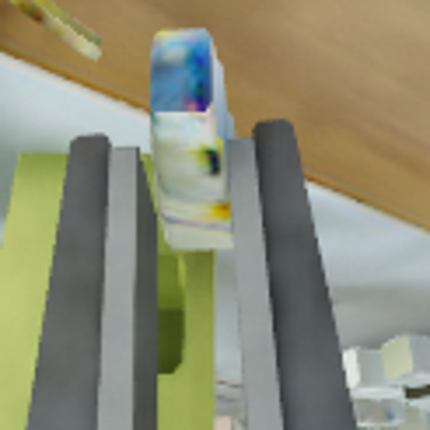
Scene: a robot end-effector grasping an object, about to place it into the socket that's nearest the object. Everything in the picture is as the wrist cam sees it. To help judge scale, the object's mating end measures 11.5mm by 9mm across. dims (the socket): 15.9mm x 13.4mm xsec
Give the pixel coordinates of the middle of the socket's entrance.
[136, 310]
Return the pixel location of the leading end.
[203, 206]
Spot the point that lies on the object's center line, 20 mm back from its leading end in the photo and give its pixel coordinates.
[190, 124]
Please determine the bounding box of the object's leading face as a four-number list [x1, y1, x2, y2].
[166, 163, 240, 252]
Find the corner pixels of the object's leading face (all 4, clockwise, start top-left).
[169, 165], [237, 163], [240, 250], [166, 252]
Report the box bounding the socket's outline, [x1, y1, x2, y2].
[81, 252, 186, 374]
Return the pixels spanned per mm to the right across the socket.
7.3
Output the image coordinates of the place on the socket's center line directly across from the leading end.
[124, 253]
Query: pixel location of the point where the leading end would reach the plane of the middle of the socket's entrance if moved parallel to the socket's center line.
[205, 267]
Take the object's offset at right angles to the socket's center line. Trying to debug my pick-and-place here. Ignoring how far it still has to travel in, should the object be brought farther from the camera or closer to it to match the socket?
Closer
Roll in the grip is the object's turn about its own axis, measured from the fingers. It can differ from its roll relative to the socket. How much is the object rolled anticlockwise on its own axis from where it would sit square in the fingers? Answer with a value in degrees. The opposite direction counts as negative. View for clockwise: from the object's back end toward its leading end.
-3
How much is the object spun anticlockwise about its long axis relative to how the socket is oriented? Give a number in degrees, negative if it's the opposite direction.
1
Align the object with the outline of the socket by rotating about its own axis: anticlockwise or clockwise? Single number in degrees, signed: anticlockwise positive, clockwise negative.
-1
